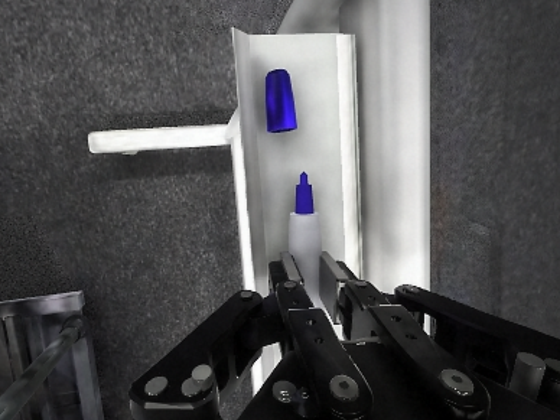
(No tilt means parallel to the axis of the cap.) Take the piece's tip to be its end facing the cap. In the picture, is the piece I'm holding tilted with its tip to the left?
No
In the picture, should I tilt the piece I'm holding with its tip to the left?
Yes
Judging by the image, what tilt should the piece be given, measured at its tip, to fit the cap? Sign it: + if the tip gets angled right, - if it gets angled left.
-3.6°
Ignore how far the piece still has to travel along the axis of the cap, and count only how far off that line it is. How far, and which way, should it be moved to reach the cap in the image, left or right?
9 mm left
